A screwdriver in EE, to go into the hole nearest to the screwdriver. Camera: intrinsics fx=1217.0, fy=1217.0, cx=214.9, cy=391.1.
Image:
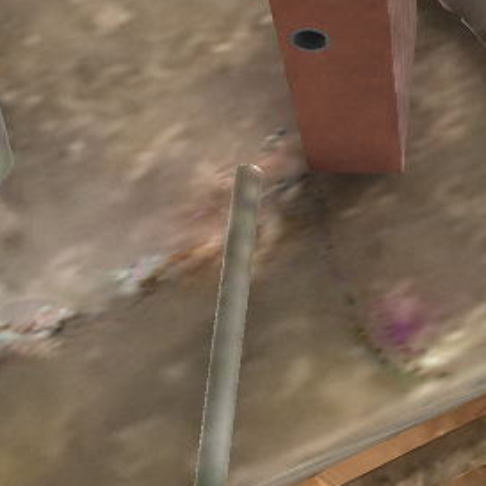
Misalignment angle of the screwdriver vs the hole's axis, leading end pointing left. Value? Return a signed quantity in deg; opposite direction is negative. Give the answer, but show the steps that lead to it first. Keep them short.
Leading end at (249, 169)
50 mm back along its center line: (213, 406)
If it were straight, that would be at (216, 408)
The difference has a component of 3.5 px left
At about 5.41 px/mm, that's 3.5 / 5.41 = 0.6 mm
Its rear end leans asin(0.6 / 50) = 1° that way, so its leading end points right
Answer: -1
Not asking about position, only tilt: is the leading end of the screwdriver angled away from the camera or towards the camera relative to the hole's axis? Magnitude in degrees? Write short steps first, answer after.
Leading end at (249, 169)
50 mm back along its center line: (213, 406)
If it were straight, that would be at (216, 408)
The difference has a component of 1.5 px towards the camera
At about 1.6 px/mm, that's 1.5 / 1.6 = 0.9 mm
Its rear end leans asin(0.9 / 50) = 1° that way, so its leading end points away from the camera
Answer: away, 1°
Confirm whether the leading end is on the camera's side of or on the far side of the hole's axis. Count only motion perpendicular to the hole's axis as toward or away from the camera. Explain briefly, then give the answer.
Leading end at (249, 169), hole at (310, 40)
Gap along the axis ≈ 27.1 mm
Pushed straight in, it lands at (265, 51)
Its miss has a component of 17.0 px away from the camera
Scale that way ≈ 2.88 px/mm
Offset = 17.0 / 2.88 = 5.9 mm
Answer: far side
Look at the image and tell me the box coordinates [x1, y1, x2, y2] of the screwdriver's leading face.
[235, 161, 263, 176]
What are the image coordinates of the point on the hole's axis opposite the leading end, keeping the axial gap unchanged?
(295, 160)
